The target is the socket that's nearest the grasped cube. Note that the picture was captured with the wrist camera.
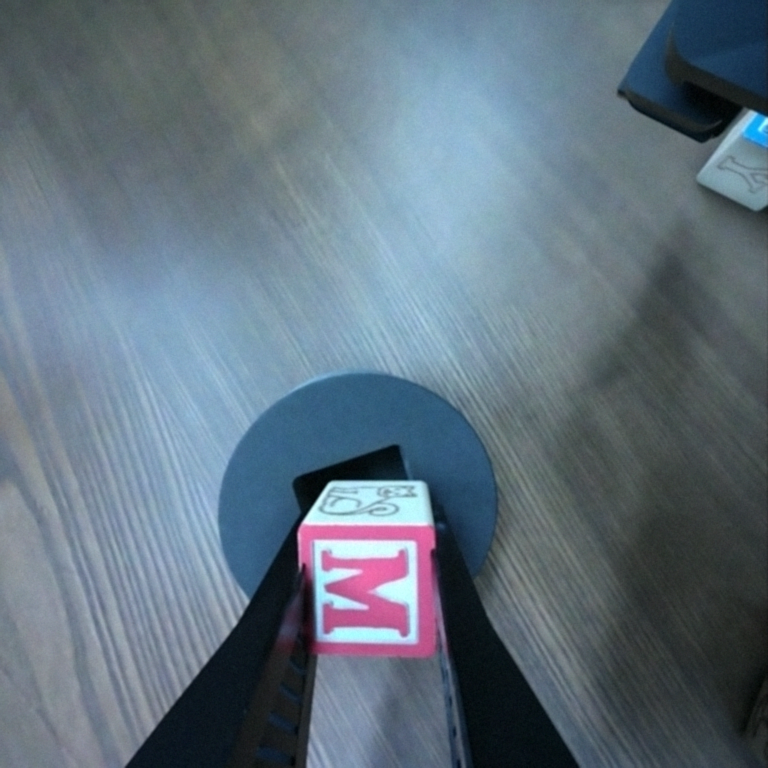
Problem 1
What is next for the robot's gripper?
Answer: Swing the grasped cube's tail end 10° right and 3° away from the camera, pivoting on its leading end. Roll it 16° counterclockwise, as seen from its tail end. Shift the grasped cube 3.4 mm left and 3.7 mm toward the camera. Then guide it straight in.

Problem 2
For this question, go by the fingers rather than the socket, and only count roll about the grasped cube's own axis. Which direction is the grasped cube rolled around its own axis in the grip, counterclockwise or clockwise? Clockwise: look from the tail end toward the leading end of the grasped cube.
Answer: Clockwise

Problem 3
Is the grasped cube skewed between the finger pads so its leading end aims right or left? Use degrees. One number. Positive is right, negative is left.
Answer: 0

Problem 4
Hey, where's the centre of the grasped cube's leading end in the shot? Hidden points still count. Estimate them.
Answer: [378, 530]

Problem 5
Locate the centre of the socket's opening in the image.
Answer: [363, 513]

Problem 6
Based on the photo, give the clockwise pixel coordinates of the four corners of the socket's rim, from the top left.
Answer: [289, 479], [401, 442], [433, 546], [325, 584]

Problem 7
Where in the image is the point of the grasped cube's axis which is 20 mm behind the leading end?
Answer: [371, 565]

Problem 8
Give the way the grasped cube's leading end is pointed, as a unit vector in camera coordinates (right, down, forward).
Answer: [0.06, -0.05, 1.00]

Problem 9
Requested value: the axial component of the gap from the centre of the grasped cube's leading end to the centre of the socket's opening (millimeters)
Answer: 5.0

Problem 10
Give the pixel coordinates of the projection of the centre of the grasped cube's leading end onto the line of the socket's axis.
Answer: [364, 520]

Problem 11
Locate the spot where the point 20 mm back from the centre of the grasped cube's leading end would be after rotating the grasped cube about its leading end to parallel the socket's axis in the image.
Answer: [385, 567]
